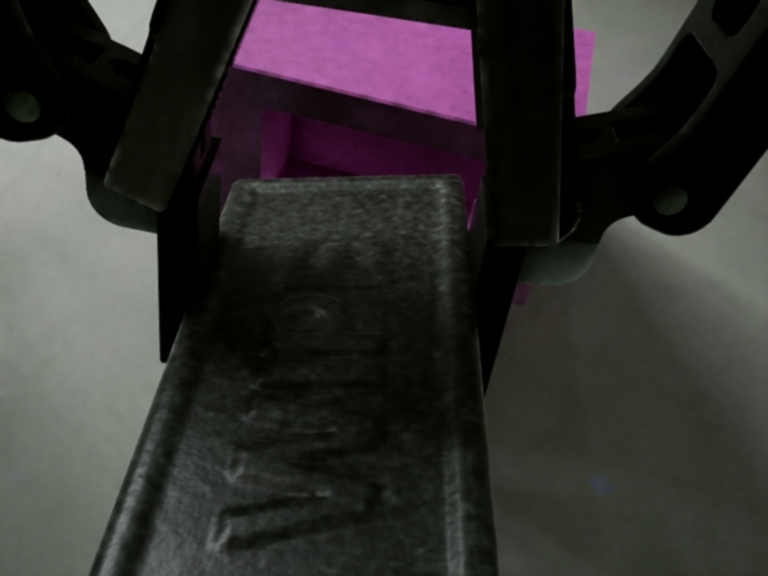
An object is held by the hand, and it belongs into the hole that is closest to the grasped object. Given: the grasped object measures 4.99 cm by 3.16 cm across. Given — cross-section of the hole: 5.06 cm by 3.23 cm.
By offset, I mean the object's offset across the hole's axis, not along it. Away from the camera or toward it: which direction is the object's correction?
Toward the camera.
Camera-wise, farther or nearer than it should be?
Farther
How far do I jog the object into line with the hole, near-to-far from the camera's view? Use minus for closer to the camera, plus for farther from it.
-3.7 mm
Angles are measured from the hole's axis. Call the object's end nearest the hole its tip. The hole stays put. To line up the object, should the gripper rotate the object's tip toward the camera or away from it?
Rotate the tip 13° toward the camera.
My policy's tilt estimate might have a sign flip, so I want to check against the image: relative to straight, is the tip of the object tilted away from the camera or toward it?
The tip is tilted away from the camera.
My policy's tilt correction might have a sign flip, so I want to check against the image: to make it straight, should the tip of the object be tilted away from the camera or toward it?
The tip should be tilted toward the camera.
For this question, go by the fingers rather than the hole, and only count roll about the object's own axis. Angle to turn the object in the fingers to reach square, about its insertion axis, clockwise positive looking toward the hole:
+11°
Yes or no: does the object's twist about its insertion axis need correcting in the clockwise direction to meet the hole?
Yes
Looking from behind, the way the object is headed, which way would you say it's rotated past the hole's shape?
Counterclockwise.
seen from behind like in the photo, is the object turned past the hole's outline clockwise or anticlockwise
anticlockwise
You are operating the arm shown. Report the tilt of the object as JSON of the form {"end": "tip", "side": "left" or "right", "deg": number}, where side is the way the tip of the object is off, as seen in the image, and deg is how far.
{"end": "tip", "side": "left", "deg": 7}
